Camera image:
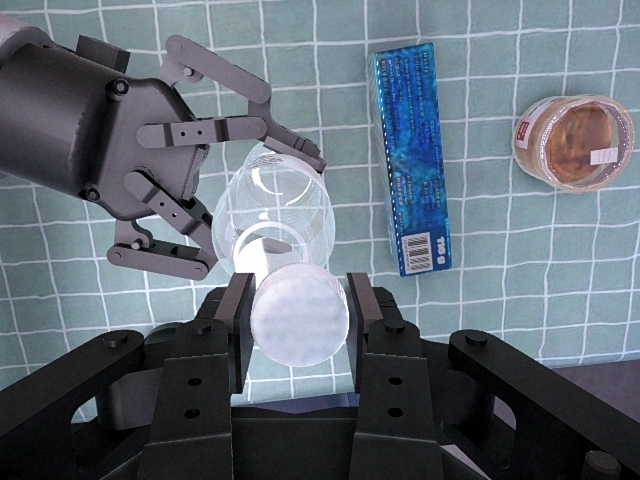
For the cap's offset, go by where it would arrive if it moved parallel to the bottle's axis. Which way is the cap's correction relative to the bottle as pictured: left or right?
Left
